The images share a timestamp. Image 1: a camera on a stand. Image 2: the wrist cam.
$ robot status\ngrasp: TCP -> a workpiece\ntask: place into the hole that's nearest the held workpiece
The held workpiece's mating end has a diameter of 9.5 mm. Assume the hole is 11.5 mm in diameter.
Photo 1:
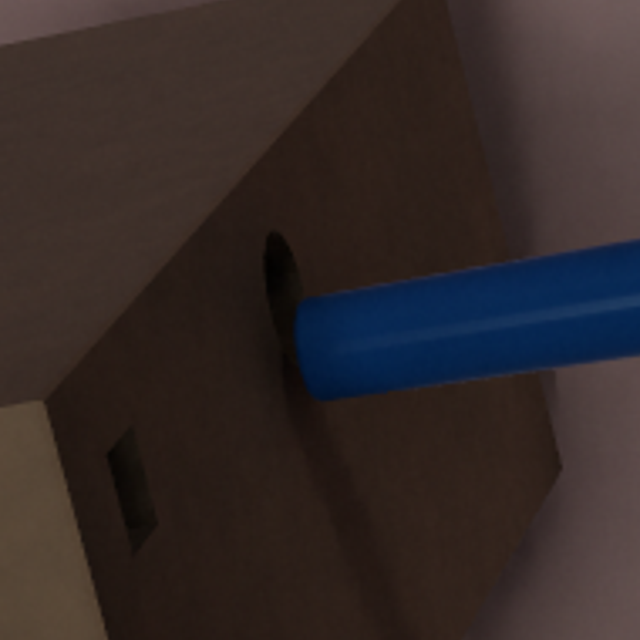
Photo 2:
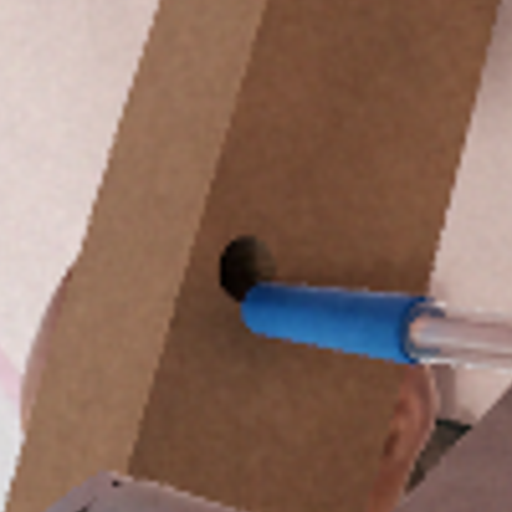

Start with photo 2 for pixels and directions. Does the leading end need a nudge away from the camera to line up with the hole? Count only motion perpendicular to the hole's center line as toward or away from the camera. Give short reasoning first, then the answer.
Photo 2: leading end at (260, 308), hole at (247, 269)
Photo 1: leading end at (305, 351), hole at (286, 298)
Let g be the gap along the axis, d the offset away from photo 2's camera, and s the offset downward in photo 2
s ≈ 6.3 mm
In photo 2 it looks 2.9 mm out along the axis: 0.53 g + 0.85 d - 0.03 s = 2.9
In photo 1 it looks 0.7 mm out along the axis: 0.96 g + 0.11 d - 0.24 s = 0.7
Solving: g = 2.0 mm, d = 2.4 mm
Answer: no
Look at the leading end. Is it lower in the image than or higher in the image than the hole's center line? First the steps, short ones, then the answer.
Leading end at (260, 308), hole at (247, 269)
Gap along the axis ≈ 2.1 mm
Pushed straight in, it lands at (254, 307)
Its miss has a component of 36.4 px down in the image
Scale that way ≈ 5.82 px/mm
Offset = 36.4 / 5.82 = 6.3 mm
Answer: lower
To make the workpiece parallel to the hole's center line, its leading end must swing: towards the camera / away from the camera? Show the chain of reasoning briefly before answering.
If it were straight, the workpiece would be seen about 33° from end-on
It's seen about 35° from end-on
Its tail end leans 35 - 33 = 2° away from the camera, so its leading end points towards the camera
Answer: away
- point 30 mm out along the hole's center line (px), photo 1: (630, 231)
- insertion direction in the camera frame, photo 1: [-0.96, 0.18, 0.23]
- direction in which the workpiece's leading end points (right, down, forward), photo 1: [-0.96, 0.15, 0.22]
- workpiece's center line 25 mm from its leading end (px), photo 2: (352, 321)
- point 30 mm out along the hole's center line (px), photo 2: (353, 279)
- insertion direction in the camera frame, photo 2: [-0.53, -0.04, 0.84]
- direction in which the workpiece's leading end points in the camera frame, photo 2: [-0.56, -0.04, 0.83]
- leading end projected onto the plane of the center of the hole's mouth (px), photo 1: (282, 355)
